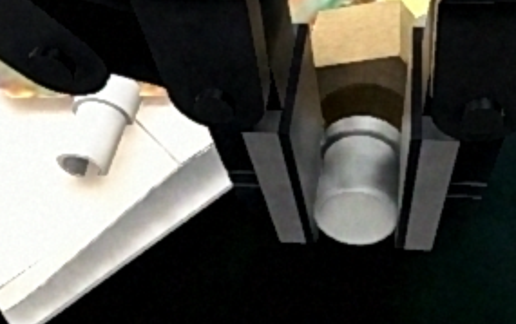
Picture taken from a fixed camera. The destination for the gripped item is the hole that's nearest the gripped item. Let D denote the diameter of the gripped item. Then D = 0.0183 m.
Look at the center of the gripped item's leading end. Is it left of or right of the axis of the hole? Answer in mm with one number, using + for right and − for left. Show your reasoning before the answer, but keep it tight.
Leading end at (362, 151), hole at (365, 129)
Gap along the axis ≈ 2.9 mm
Pushed straight in, it lands at (363, 143)
Its miss has a component of 0.4 px left
Scale that way ≈ 4.85 px/mm
Offset = 0.4 / 4.85 = 0.1 mm
Answer: -0.1
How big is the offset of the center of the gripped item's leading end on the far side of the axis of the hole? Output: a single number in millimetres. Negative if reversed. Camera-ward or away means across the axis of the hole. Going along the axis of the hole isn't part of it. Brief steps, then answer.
Leading end at (362, 151), hole at (365, 129)
Gap along the axis ≈ 2.9 mm
Pushed straight in, it lands at (363, 143)
Its miss has a component of 13.5 px away from the camera
Scale that way ≈ 3.9 px/mm
Offset = 13.5 / 3.9 = 3.5 mm
Answer: +3.5
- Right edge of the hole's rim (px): (419, 134)
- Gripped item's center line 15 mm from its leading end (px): (357, 203)
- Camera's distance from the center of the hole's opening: 10.9 cm
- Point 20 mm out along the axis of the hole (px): (359, 196)
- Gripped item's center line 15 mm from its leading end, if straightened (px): (358, 202)
